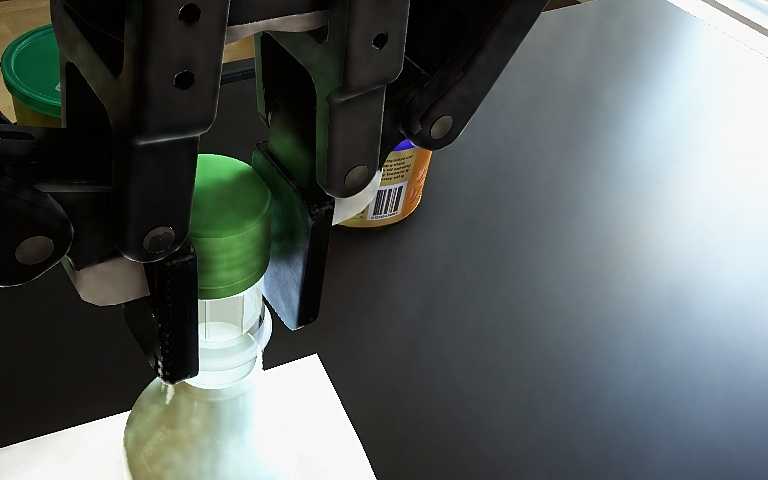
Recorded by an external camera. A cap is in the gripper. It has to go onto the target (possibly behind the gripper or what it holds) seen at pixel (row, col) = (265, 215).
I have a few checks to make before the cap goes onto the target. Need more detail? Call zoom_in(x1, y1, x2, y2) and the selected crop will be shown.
zoom_in(90, 150, 320, 380)
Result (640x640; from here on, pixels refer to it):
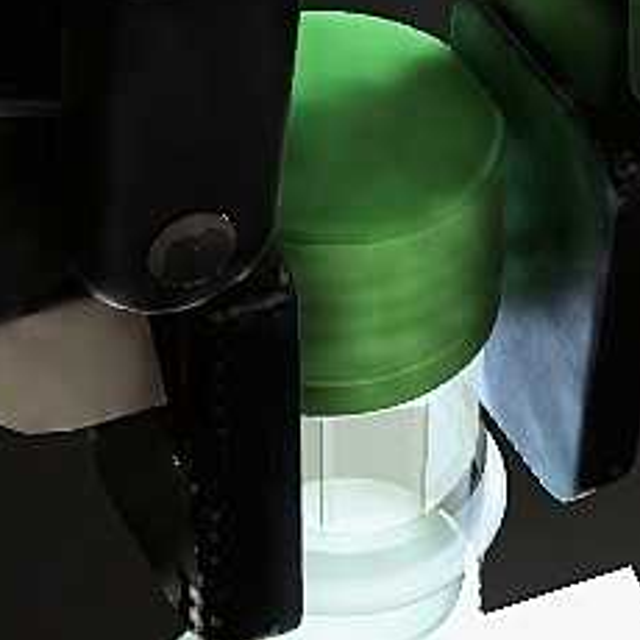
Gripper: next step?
Move the cap 1.7 mm to the right and 1.6 mm further from the camera. Then push it straight on.
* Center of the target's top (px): (349, 322)
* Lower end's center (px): (327, 288)
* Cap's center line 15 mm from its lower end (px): (329, 140)
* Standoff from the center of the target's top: 5.2 mm
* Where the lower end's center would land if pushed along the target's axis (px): (326, 337)
